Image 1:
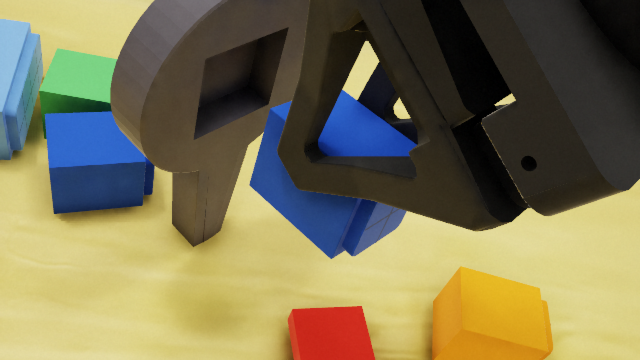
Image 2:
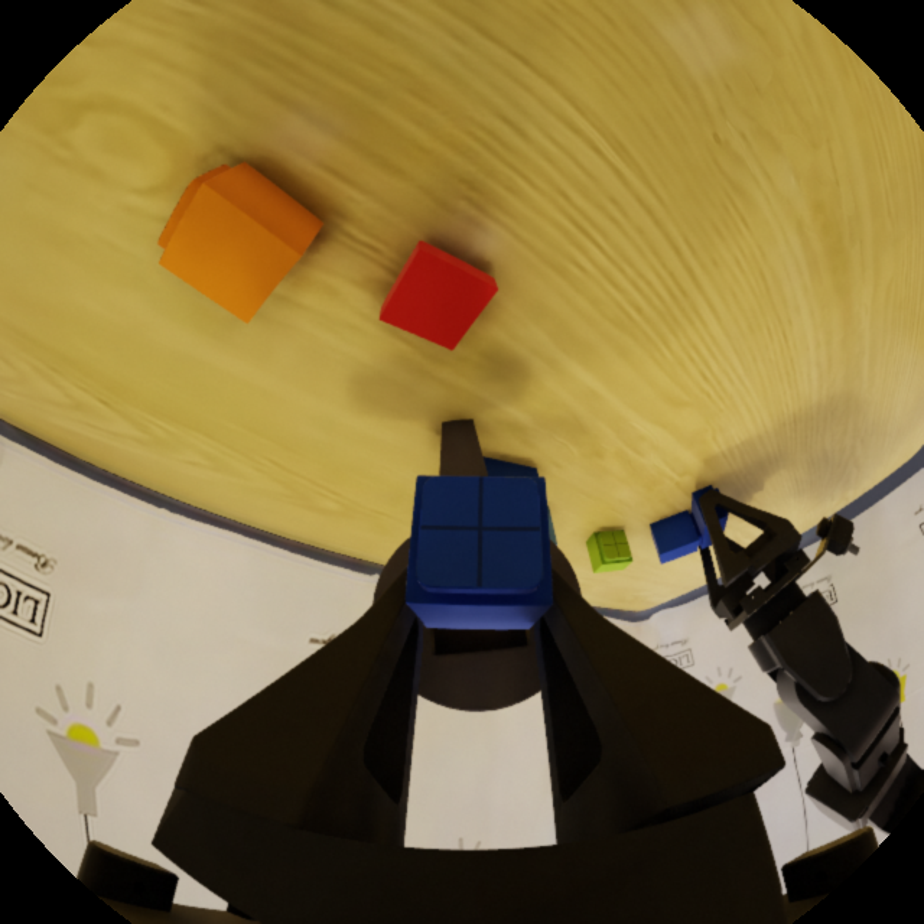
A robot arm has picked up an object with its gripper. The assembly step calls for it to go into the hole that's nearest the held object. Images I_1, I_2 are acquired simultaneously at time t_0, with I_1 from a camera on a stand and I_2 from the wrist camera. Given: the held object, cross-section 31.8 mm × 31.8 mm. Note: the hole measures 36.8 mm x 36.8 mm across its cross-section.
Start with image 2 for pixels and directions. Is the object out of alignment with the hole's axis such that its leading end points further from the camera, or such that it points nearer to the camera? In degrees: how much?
Further, 5.0°
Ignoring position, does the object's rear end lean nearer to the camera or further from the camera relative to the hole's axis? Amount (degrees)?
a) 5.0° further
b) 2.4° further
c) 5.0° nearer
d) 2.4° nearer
c
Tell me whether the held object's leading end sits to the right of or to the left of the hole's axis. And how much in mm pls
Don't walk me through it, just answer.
Right, 1.2 mm
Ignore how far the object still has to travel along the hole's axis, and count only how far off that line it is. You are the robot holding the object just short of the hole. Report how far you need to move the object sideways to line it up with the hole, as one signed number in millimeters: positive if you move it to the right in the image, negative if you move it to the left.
-1.2 mm
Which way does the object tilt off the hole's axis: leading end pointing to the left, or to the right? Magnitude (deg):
Left, 1.1°
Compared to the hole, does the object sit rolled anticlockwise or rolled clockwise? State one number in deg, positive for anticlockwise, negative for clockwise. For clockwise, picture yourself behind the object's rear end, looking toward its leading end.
-7.0
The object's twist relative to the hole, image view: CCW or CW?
CW
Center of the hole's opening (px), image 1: [240, 84]
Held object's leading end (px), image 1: [293, 135]
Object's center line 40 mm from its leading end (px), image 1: [382, 207]
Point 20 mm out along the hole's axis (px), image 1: [279, 119]
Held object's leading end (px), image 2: [478, 580]
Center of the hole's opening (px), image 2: [477, 604]
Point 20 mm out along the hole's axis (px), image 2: [475, 588]
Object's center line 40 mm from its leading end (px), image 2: [480, 534]
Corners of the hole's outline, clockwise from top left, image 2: [426, 565], [517, 556], [531, 645], [431, 655]
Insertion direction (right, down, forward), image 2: [0.06, 0.60, 0.80]
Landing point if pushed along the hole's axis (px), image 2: [480, 604]
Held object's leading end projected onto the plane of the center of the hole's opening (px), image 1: [238, 85]
